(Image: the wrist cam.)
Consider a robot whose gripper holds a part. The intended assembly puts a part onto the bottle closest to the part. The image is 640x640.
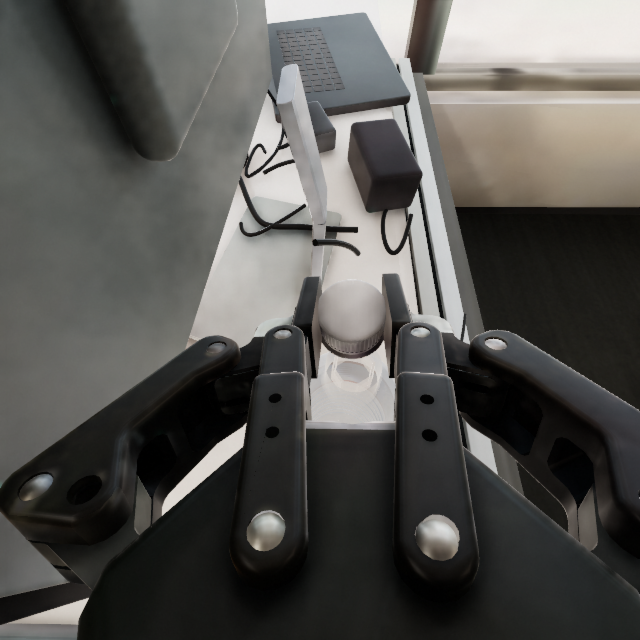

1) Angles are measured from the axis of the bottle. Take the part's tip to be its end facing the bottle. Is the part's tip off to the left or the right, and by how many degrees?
The right, 4°

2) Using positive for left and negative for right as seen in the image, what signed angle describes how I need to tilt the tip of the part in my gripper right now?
4°

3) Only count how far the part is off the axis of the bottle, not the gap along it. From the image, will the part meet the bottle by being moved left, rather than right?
No

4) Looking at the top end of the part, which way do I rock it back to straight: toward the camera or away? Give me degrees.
Away from the camera, 7°

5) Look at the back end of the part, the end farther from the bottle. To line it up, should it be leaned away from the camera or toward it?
Away

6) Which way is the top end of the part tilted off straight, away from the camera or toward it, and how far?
Toward the camera, 7 degrees
